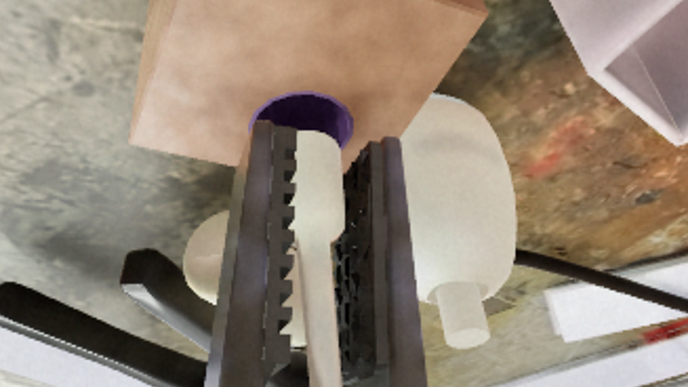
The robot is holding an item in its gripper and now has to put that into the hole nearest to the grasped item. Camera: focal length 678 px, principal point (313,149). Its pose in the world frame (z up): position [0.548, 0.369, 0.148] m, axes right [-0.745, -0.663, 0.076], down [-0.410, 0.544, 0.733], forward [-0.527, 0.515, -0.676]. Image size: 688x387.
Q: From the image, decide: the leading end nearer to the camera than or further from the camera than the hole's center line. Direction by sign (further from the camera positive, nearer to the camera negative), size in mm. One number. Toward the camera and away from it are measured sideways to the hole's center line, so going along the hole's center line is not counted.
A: 1.9

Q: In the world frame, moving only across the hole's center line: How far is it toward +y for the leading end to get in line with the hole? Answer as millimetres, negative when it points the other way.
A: -1.3

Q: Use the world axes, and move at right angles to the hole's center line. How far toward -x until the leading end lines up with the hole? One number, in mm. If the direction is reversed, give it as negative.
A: -1.5

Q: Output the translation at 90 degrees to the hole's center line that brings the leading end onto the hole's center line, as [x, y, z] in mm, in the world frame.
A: [1.5, -1.3, 0.0]

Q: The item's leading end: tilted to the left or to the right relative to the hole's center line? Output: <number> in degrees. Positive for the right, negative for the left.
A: 0

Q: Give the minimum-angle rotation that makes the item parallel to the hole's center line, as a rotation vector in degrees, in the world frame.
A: [0, 0, 0]

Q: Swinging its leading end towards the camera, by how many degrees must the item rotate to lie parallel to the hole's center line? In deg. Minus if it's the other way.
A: 1

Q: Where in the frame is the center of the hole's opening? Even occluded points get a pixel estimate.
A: (301,130)

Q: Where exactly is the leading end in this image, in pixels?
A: (304,156)

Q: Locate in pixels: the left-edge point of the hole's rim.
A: (252,134)

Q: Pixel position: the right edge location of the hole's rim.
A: (349,125)

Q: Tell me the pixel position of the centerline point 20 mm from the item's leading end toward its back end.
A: (311,239)

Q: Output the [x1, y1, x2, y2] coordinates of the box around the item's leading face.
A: [267, 130, 340, 180]

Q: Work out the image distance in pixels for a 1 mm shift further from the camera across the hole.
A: 3.5

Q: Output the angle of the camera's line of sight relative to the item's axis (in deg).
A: 47°

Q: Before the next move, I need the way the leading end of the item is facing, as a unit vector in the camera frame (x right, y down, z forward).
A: [-0.08, -0.72, 0.68]

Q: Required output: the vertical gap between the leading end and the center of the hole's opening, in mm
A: 5.2 mm

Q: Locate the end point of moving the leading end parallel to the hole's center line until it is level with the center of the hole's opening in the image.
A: (302,136)

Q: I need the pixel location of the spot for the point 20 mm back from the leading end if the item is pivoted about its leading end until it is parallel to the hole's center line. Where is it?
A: (311,240)
